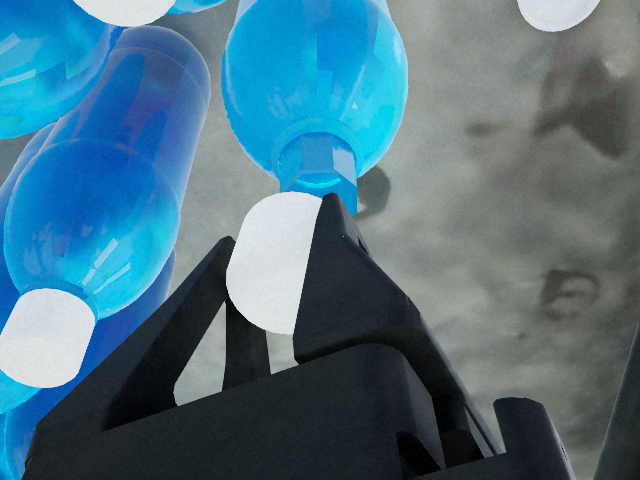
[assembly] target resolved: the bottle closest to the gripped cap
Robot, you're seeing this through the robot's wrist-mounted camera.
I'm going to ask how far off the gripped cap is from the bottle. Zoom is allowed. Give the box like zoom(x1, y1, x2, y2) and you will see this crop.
zoom(220, 90, 440, 310)
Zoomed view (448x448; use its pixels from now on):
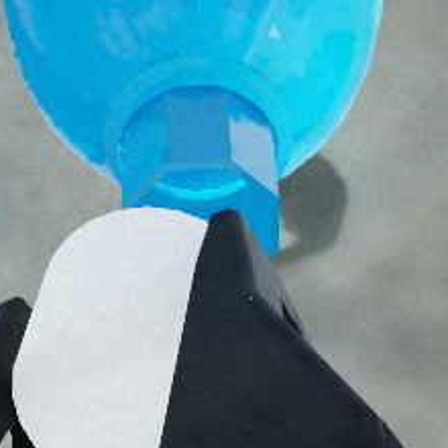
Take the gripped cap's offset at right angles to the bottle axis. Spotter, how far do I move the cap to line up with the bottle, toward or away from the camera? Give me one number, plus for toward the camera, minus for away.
-2 mm
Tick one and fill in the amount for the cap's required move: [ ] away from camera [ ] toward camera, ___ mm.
Away from camera, 2 mm
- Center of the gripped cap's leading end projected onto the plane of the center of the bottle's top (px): [153, 219]
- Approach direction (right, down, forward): [-0.02, -0.62, 0.78]
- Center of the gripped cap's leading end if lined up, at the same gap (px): [204, 316]
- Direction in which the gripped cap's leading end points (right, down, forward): [0.06, -0.49, 0.87]
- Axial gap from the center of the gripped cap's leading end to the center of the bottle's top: 22 mm
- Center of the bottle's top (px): [201, 227]
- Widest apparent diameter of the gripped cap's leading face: 223 px
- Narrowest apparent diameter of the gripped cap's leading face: 192 px
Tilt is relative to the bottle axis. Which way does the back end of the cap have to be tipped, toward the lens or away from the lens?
Away from the lens
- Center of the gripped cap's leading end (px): [152, 308]
